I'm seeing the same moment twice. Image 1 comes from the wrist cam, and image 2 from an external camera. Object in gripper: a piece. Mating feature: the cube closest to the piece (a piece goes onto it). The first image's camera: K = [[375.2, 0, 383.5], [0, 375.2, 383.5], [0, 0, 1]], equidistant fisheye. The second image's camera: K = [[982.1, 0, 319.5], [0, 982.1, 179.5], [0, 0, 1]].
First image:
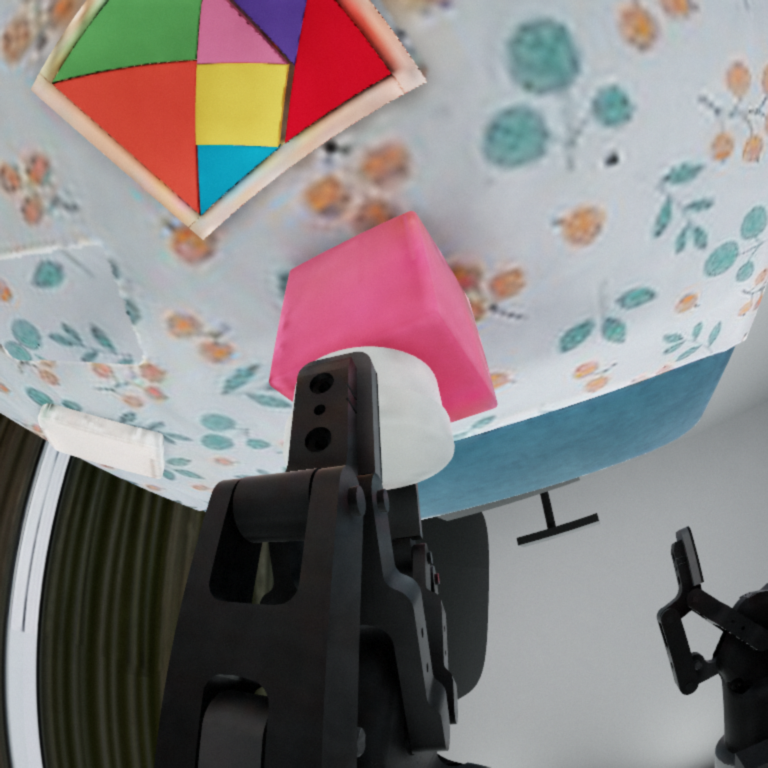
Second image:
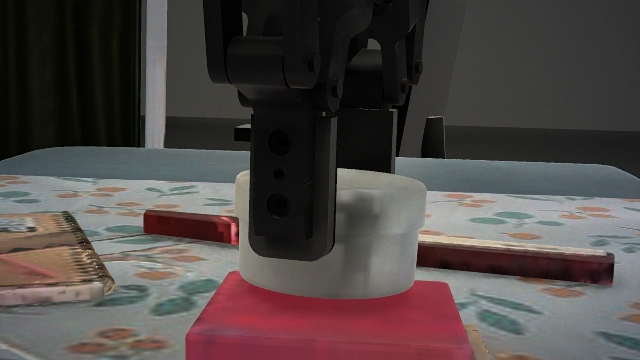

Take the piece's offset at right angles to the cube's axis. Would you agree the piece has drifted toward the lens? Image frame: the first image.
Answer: Yes
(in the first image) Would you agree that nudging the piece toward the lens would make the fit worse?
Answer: Yes
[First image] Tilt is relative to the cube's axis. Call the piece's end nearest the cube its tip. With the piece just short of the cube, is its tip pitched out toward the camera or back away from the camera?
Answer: Back away from the camera
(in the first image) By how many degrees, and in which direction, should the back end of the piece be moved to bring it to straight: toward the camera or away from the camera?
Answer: 2°, away from the camera
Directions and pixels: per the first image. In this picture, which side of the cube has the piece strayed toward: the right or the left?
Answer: It has strayed toward the left.
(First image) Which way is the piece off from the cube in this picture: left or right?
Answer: left
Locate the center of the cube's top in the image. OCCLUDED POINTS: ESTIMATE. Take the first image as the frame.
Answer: (392, 397)
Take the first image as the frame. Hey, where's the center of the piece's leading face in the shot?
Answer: (366, 390)
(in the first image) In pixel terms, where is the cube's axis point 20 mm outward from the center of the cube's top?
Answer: (396, 442)
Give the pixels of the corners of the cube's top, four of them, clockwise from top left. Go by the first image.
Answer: (266, 384), (445, 308), (499, 408), (360, 451)
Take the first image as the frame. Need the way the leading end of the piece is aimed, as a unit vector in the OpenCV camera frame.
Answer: [-0.07, -0.79, 0.61]
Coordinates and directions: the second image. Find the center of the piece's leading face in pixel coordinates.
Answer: (326, 278)
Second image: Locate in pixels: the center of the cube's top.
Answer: (334, 304)
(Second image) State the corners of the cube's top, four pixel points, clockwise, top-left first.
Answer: (229, 269), (459, 280), (473, 349), (178, 334)
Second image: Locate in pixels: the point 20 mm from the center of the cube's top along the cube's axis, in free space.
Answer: (336, 234)
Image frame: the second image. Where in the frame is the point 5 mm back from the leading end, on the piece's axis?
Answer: (326, 262)
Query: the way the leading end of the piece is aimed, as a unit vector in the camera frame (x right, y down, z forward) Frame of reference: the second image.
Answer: [-0.05, 0.99, 0.13]
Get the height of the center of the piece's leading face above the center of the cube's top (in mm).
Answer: 3 mm
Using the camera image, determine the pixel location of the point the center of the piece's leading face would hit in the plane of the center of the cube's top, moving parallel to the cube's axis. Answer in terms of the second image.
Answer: (325, 290)
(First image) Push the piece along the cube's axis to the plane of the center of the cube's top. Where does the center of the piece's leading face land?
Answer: (366, 383)
